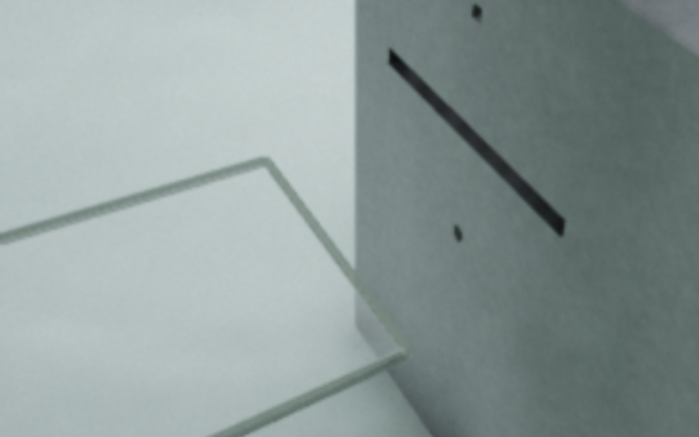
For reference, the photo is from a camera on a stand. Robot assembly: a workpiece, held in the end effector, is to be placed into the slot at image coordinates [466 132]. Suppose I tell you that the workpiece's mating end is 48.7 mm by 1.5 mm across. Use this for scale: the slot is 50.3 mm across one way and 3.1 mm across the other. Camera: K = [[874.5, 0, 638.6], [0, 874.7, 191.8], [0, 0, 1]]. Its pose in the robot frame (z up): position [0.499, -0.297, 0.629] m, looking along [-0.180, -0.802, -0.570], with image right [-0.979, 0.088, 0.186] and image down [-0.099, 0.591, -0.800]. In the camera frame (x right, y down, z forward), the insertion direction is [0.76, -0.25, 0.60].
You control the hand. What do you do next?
Swing the workpiece's back end 4° toward the top of the picture and 3° to the near side, pivoting on its leading end. Move the workpiece 10.7 mm toward the top of the picture and 9.0 mm to the near side. Then push it straight in.

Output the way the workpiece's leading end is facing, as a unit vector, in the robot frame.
[-0.82, -0.56, 0.08]

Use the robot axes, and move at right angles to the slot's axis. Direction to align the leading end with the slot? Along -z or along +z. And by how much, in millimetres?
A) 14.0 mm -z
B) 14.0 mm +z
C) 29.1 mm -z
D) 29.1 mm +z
B

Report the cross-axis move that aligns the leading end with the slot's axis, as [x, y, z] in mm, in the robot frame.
[0.0, 0.0, 14.0]

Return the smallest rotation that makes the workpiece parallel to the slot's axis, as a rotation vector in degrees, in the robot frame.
[3, -4, 0]

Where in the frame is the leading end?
(333, 245)

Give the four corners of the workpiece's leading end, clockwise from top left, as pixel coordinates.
(267, 154), (414, 349), (414, 357), (268, 162)

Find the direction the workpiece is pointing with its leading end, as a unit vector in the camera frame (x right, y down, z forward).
[0.77, -0.32, 0.55]

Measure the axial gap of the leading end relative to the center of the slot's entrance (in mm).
20.5 mm

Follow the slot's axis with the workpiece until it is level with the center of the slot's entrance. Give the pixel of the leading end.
(460, 207)
